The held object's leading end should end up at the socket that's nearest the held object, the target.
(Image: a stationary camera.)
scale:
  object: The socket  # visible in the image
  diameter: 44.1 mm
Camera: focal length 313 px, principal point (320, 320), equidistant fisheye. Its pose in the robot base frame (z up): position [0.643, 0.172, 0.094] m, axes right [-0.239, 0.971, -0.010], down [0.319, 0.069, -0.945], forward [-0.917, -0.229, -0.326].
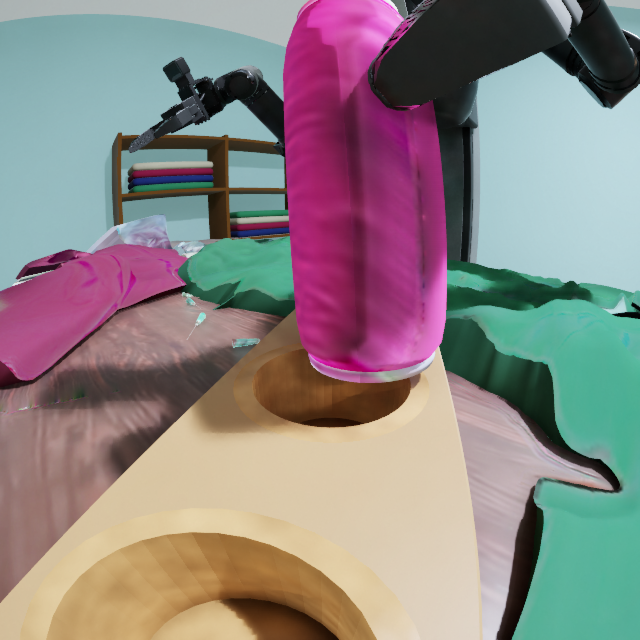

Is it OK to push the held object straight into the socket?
No. Tilt the held object's rear end 4° right and 3° closer to the camera, pivoting on its leading end. Shift the held object 11 mm left and 7 mm closer to the camera. Then guide it straight in.
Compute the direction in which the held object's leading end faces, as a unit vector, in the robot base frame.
[0.04, 0.07, -1.00]
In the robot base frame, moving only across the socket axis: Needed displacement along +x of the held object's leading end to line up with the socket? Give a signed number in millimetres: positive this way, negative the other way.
8
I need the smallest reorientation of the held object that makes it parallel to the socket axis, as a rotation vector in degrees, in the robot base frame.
[-4, 2, 0]
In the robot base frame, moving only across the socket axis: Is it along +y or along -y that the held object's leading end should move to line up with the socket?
-y
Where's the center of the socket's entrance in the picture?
(331, 378)
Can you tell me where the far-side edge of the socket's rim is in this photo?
(336, 346)
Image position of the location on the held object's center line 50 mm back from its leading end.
(364, 176)
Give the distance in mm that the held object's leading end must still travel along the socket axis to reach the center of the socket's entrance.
5 mm
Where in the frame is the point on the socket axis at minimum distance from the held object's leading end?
(331, 363)
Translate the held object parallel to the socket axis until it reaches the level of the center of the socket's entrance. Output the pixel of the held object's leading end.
(370, 368)
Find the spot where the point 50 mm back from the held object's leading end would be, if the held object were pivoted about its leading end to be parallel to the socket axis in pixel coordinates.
(376, 174)
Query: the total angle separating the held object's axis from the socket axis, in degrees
5°
